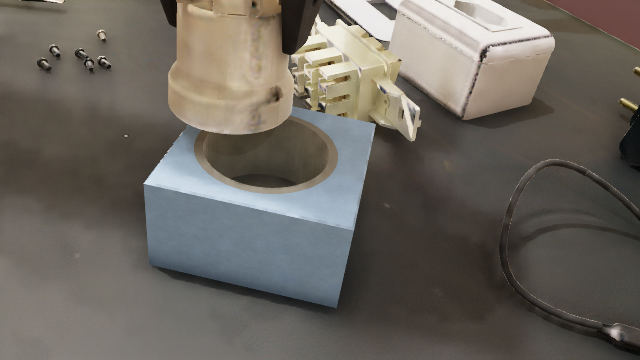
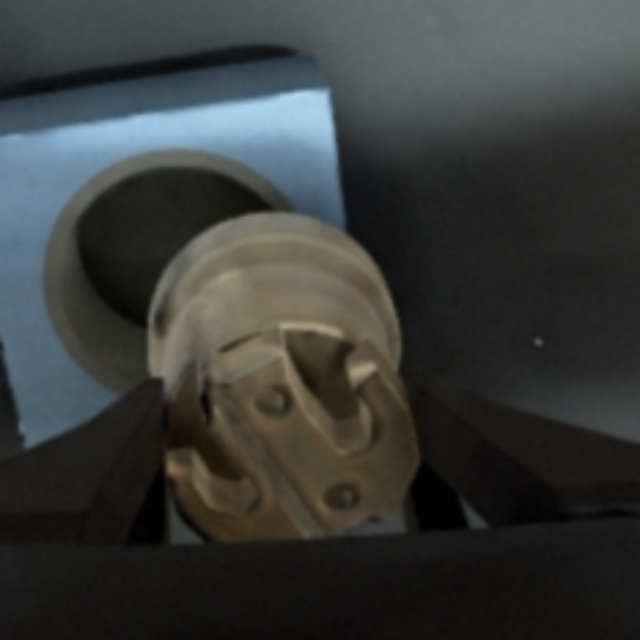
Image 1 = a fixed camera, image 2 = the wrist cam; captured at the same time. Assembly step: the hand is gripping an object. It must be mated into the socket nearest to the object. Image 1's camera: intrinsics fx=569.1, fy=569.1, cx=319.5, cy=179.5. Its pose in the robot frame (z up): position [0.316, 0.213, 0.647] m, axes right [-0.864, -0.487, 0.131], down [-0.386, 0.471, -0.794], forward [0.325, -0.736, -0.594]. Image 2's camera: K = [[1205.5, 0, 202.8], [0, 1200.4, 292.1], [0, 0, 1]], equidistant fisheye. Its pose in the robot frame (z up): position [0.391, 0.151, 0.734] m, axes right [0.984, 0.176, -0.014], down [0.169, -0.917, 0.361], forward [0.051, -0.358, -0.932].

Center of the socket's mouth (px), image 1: (267, 148)
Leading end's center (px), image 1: (231, 105)
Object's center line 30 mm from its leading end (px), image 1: (235, 16)
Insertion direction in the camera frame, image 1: [-0.13, 0.79, 0.59]
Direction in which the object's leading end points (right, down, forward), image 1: [-0.13, 0.82, 0.55]
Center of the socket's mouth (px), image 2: (179, 284)
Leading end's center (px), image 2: (271, 326)
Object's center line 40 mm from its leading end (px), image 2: (287, 451)
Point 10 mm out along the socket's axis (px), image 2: (177, 305)
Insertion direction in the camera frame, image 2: [0.01, -0.36, 0.93]
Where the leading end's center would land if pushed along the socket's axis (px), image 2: (269, 303)
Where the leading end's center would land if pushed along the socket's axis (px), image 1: (230, 130)
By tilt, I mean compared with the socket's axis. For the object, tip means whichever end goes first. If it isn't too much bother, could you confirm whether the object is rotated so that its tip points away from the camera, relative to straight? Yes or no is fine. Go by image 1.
No
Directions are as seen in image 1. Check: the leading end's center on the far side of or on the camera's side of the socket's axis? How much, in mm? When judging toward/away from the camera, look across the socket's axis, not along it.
Far side, 9 mm
